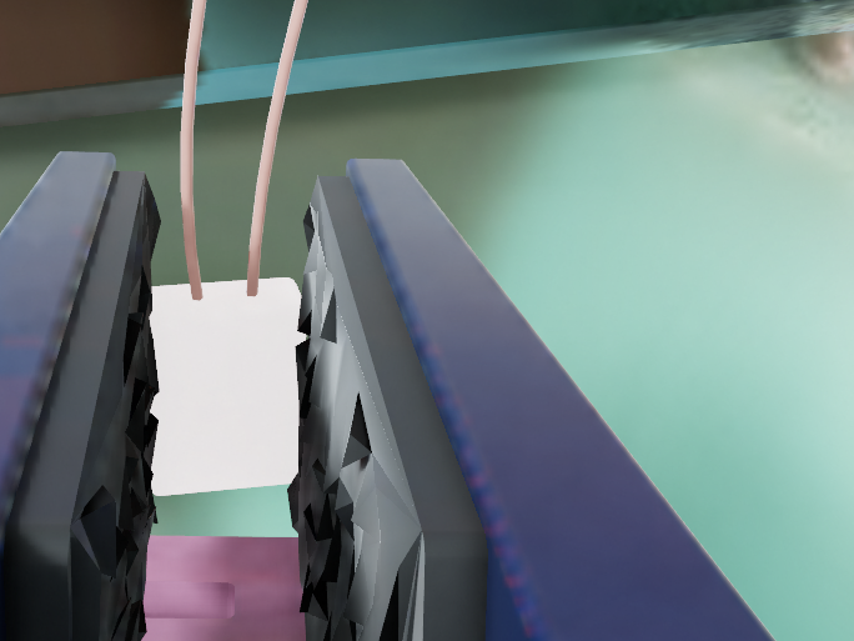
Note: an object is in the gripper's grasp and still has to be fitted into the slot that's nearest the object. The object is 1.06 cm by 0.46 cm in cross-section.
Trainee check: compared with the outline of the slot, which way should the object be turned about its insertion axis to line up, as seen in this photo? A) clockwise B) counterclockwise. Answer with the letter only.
A
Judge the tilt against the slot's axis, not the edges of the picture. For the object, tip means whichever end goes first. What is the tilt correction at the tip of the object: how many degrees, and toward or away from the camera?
10° toward the camera
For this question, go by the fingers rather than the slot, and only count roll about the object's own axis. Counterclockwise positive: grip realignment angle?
-10°
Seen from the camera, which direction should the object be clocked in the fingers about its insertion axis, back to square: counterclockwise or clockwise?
clockwise
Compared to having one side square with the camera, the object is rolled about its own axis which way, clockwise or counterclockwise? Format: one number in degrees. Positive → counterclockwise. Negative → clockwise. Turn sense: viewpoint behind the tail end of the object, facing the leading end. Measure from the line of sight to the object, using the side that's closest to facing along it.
11
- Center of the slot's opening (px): (158, 599)
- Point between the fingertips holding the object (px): (226, 355)
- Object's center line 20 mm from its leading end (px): (225, 218)
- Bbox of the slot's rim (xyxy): [78, 580, 235, 619]
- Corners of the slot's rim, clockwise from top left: (86, 580), (235, 582), (234, 619), (78, 617)
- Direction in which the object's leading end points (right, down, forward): [-0.02, 0.83, 0.56]
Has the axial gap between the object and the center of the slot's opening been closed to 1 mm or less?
No
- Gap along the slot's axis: 10 mm
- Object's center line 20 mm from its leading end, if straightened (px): (221, 200)
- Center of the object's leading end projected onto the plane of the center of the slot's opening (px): (220, 601)
